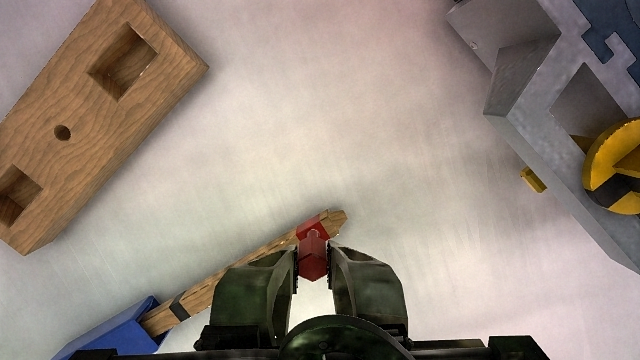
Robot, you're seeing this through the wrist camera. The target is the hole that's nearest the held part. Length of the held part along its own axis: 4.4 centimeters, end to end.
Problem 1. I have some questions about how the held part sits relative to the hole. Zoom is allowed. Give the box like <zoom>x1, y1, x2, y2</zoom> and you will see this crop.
<zoom>250, 180, 350, 280</zoom>
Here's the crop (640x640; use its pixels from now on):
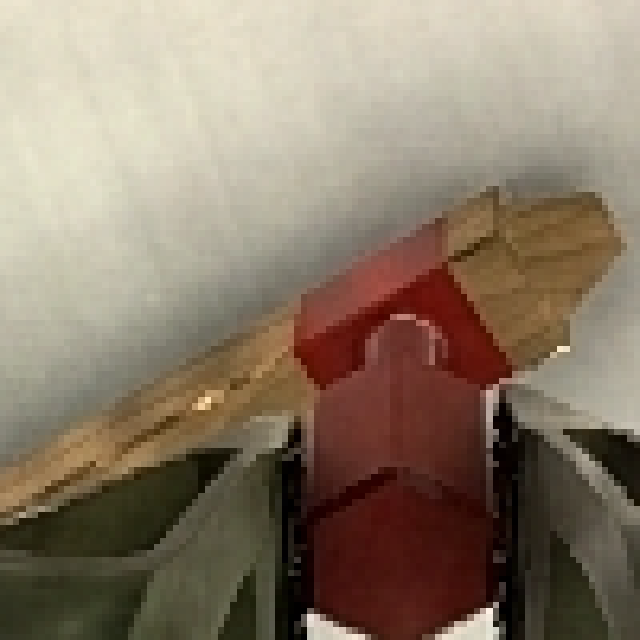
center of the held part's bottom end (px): (401, 325)
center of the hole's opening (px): (405, 364)
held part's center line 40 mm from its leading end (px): (399, 540)
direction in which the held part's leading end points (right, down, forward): [-0.02, -0.32, 0.95]
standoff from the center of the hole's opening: 0.50 cm
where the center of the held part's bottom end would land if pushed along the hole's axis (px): (403, 306)
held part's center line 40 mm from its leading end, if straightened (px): (390, 509)
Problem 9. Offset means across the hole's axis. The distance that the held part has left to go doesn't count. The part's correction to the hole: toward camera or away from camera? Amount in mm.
Away from camera, 6.8 mm.
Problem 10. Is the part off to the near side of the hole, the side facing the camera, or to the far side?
near
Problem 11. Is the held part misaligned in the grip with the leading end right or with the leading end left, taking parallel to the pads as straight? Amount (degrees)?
left, 1°
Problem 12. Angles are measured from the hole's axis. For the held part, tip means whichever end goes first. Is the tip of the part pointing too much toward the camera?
Yes
